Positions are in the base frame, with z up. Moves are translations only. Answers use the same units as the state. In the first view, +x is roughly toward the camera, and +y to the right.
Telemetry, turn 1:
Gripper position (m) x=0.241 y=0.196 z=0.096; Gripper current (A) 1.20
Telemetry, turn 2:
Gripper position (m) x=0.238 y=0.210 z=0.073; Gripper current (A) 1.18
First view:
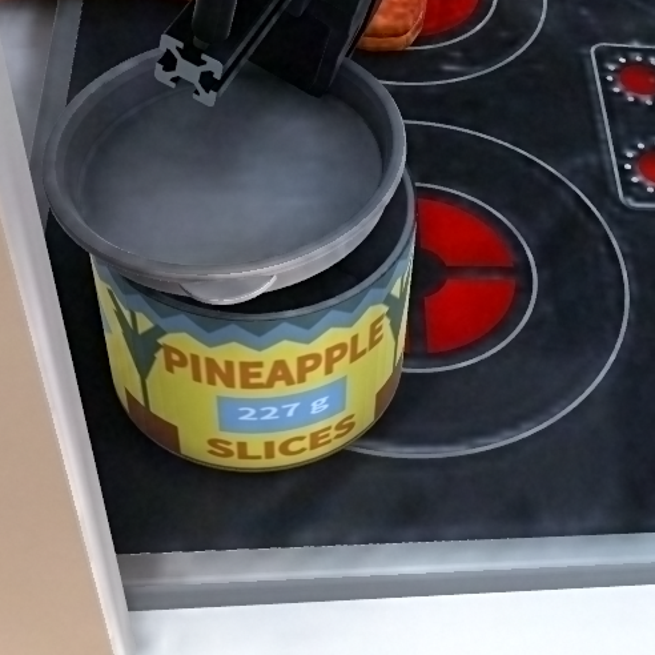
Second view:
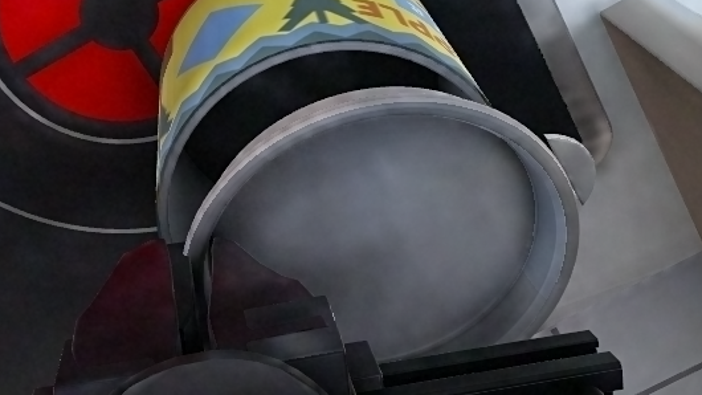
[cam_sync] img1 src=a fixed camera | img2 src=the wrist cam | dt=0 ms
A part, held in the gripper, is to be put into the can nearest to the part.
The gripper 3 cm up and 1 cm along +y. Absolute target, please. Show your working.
Now at x=0.238 y=0.210 z=0.073
Move by x=0.000 y=0.010 z=0.030
x: 0.238 + 0.000 = 0.238
y: 0.210 + 0.010 = 0.220
z: 0.073 + 0.030 = 0.103
Answer: x=0.238 y=0.220 z=0.103
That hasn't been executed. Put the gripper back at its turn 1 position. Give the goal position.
x=0.241 y=0.196 z=0.096
